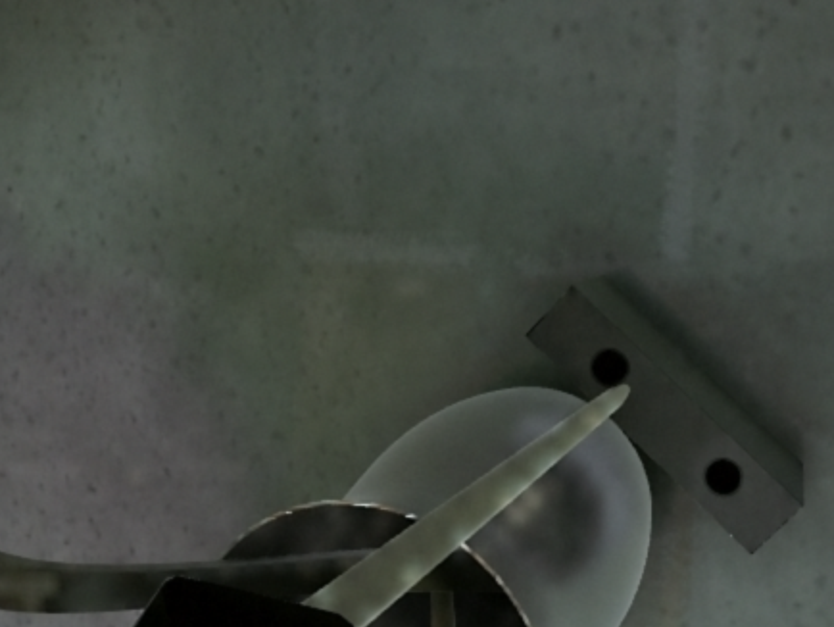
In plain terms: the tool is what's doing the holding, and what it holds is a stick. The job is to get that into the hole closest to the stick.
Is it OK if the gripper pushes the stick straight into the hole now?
Not yet. Shift the stick 6.1 mm to the left and 4.3 mm toward the top of the picture. Then guide it straight in.
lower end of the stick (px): x=625, y=388
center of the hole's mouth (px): x=609, y=367
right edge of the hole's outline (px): x=626, y=368
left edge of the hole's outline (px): x=592, y=367
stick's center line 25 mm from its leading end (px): x=607, y=402
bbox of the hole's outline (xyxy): [592, 350, 626, 384]
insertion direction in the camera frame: [0.27, -0.10, 0.96]
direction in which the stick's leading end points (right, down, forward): [0.30, -0.09, 0.95]

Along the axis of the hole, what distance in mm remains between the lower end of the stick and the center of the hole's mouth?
Unclear when looking along the axis: about 2 to 35 mm. A side view would settle it.
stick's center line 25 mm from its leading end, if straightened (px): x=610, y=404
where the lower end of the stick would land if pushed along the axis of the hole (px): x=630, y=383
